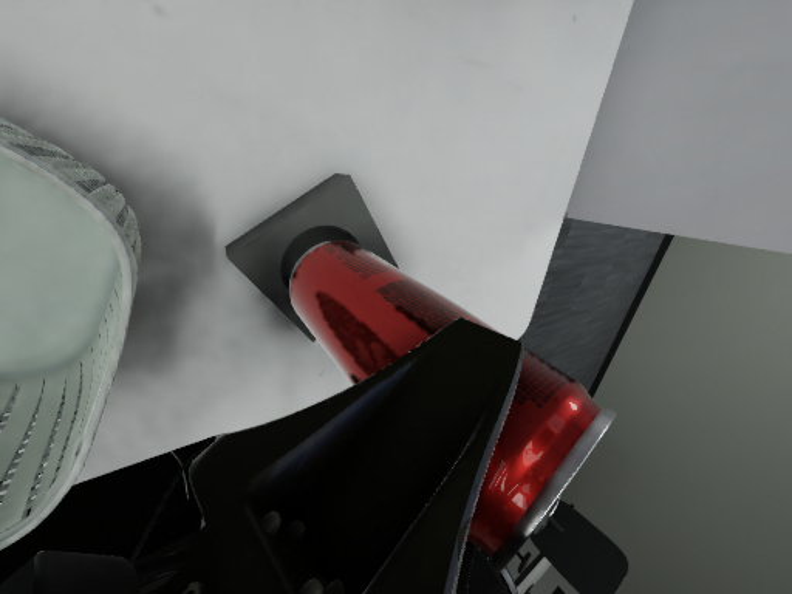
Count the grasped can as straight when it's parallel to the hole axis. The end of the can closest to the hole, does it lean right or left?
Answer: It leans left.

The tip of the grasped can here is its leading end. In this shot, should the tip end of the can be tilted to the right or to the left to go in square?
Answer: It should be tilted to the right.

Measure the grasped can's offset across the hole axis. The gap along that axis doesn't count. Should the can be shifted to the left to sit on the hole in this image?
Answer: No

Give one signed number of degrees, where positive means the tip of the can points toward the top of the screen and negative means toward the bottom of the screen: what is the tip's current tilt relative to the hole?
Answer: 5.8
